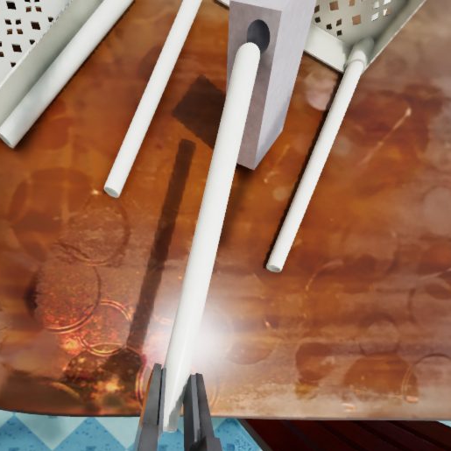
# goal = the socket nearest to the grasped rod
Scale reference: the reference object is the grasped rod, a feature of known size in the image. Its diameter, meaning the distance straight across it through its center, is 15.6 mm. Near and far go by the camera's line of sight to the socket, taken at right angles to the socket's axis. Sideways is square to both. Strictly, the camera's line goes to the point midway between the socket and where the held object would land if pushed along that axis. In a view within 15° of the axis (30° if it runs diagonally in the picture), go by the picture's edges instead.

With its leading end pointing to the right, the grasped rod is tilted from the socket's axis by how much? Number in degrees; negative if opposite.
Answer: -20
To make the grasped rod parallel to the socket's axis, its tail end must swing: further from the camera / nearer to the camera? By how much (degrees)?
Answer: Further, 11°
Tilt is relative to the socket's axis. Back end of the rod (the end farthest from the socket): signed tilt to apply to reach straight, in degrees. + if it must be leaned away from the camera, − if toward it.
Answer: 11°
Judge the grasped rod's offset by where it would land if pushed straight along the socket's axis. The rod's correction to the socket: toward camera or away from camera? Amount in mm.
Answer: Toward camera, 4 mm.
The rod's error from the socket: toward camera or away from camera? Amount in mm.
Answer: Away from camera, 4 mm.
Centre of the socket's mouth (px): (258, 38)
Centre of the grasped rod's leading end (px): (247, 57)
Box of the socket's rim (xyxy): [246, 19, 270, 54]
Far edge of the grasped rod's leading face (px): (239, 68)
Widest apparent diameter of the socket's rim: 35 px
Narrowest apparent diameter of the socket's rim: 24 px
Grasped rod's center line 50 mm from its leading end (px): (232, 124)
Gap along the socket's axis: 9 mm
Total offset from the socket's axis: 5 mm
